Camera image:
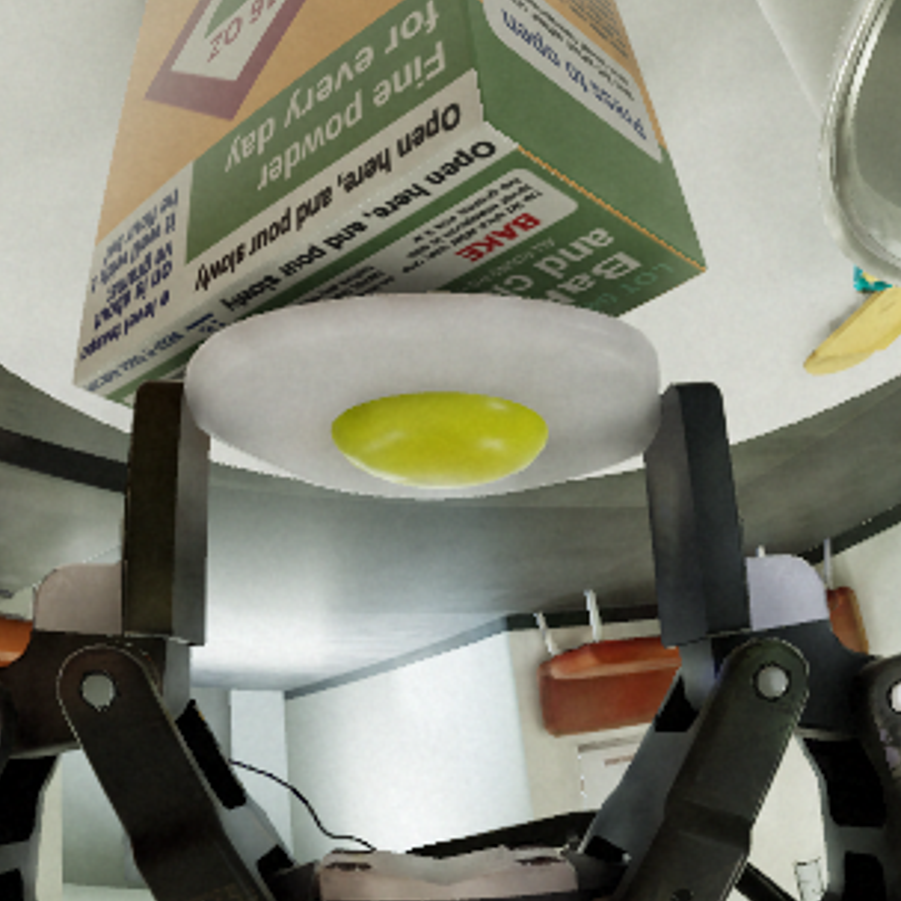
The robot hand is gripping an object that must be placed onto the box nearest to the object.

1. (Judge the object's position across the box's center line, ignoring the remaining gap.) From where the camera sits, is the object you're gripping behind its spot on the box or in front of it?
Behind
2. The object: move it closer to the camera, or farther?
Closer
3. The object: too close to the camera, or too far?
Too far
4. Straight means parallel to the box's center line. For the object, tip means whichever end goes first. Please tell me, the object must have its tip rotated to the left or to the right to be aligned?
To the left.
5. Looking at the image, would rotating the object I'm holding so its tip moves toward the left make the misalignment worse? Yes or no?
No
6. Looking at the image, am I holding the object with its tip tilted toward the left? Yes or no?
No
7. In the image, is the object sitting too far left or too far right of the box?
Right
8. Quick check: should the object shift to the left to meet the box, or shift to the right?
It should shift to the left.
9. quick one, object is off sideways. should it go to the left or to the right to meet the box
to the left
